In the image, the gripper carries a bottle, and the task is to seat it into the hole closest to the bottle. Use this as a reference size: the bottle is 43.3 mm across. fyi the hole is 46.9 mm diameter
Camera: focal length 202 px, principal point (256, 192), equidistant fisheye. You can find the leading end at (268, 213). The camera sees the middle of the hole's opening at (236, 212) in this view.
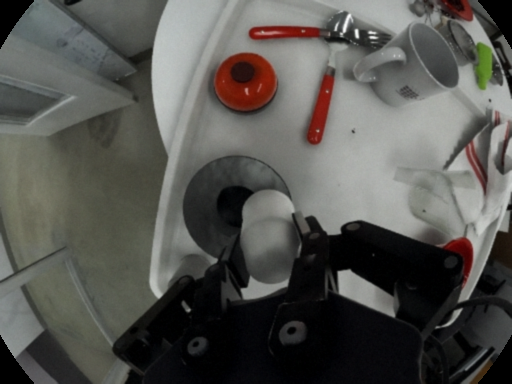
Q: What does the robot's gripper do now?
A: Tilt the bottle's tail end 11 degrees up in the image, pivoting on its leading end. Shift the bottle 27.3 mm left. Then guide it straight in.

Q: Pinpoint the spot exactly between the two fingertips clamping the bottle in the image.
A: (270, 233)

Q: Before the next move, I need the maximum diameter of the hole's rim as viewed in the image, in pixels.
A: 54

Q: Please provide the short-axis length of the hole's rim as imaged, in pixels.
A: 52

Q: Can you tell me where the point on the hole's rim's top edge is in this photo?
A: (235, 185)

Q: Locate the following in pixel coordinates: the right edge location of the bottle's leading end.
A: (294, 213)

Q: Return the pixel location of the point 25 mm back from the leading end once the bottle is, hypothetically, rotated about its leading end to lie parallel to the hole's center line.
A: (270, 222)

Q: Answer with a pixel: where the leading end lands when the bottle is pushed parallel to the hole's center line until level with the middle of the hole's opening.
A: (268, 212)
